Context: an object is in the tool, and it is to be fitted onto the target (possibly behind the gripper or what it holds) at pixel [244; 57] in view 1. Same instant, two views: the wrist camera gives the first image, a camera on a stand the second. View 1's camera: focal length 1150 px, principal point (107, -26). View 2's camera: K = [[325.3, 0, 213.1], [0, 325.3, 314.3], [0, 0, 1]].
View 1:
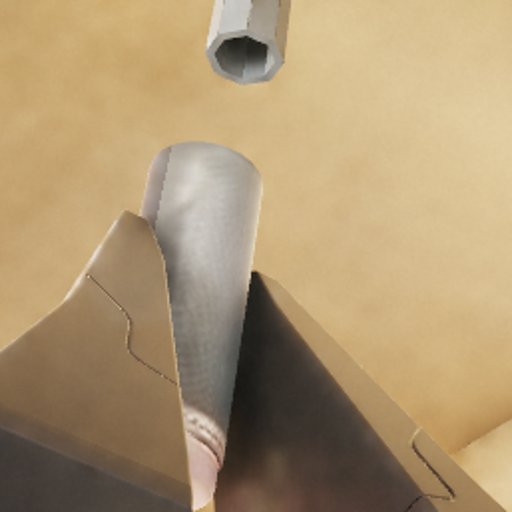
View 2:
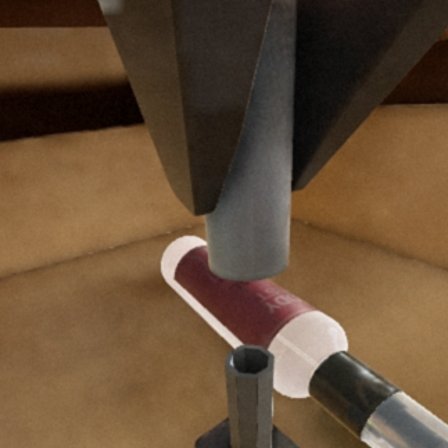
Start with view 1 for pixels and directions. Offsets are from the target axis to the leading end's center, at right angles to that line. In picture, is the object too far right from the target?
No
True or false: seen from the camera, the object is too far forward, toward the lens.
False
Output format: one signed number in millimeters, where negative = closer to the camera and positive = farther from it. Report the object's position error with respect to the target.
2
